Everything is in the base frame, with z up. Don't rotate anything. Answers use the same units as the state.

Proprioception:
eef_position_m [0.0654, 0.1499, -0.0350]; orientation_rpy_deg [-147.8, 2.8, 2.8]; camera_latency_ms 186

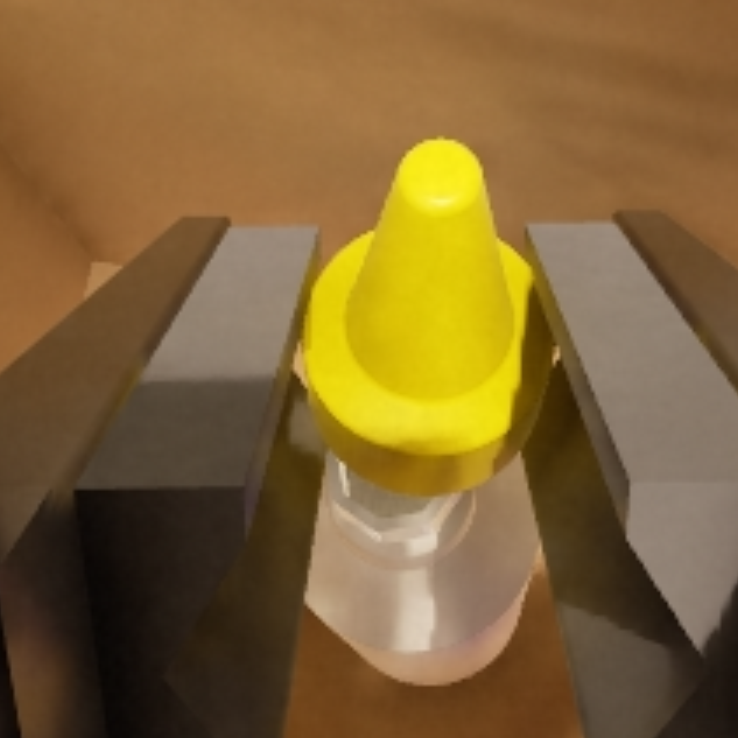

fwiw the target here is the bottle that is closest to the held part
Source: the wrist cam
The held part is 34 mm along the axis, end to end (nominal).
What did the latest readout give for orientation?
[-147.8, 2.8, 2.8]
